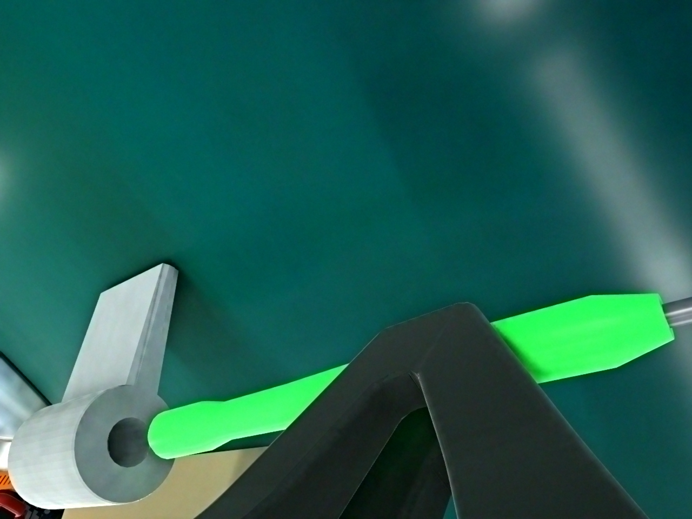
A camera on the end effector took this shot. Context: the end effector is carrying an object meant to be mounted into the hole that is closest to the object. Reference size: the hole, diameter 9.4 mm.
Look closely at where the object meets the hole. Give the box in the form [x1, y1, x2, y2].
[50, 269, 300, 519]
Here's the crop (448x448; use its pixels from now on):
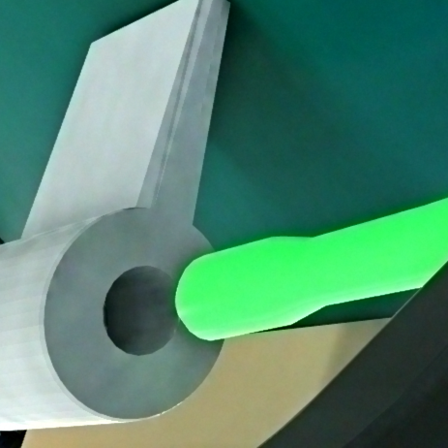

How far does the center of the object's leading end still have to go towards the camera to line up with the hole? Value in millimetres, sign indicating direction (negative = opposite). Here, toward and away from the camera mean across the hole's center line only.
0.5

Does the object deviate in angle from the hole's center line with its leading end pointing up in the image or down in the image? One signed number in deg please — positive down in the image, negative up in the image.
2

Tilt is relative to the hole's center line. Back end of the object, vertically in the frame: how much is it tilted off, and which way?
2°, up

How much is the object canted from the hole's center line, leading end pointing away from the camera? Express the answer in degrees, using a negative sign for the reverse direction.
-4

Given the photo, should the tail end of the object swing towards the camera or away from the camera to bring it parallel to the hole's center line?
towards
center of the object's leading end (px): (196, 300)
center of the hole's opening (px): (143, 309)
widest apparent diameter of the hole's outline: 91 px
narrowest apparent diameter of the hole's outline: 78 px
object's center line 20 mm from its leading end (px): (329, 269)
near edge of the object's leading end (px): (167, 305)
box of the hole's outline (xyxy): [103, 265, 181, 355]
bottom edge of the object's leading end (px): (200, 335)
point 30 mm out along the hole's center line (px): (319, 277)
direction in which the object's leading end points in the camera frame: [-0.80, 0.31, 0.51]
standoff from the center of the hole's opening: 9.3 mm
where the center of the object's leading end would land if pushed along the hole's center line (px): (147, 309)
